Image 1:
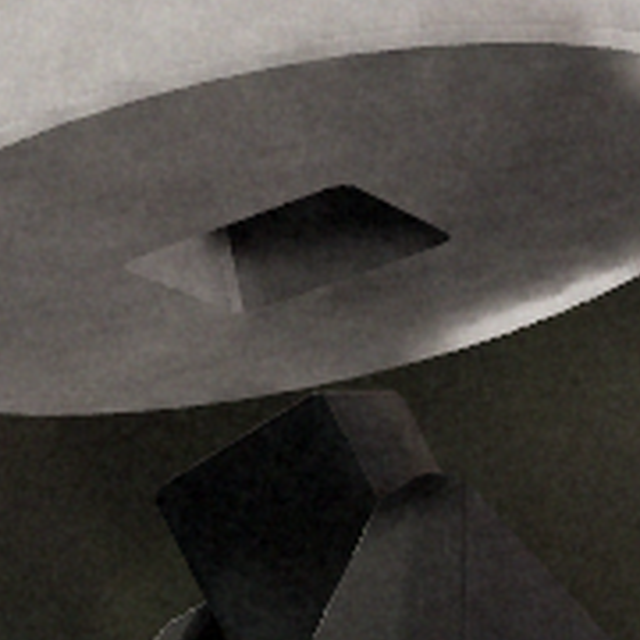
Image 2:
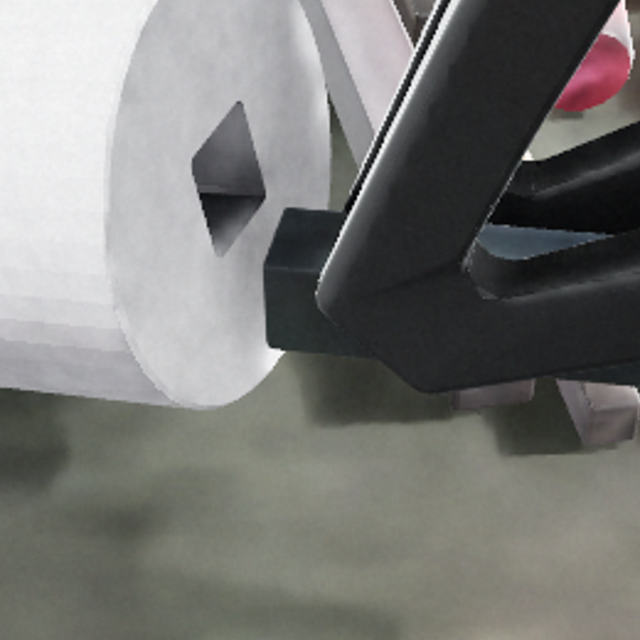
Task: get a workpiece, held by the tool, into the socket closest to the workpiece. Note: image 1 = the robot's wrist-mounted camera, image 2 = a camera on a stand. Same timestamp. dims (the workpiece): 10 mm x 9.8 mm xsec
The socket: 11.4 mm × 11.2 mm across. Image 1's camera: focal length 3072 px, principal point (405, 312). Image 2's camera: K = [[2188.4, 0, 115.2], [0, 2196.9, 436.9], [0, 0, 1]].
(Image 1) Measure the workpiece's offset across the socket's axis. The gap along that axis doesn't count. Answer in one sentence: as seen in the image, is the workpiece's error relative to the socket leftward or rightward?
Its error is leftward.
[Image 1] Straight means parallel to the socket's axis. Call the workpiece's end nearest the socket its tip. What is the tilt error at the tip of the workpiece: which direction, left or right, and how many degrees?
Left, 16°
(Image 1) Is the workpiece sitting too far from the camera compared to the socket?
Yes
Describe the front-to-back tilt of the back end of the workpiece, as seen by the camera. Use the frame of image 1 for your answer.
Leaning away from the camera
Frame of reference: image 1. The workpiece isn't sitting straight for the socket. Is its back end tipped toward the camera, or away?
Away
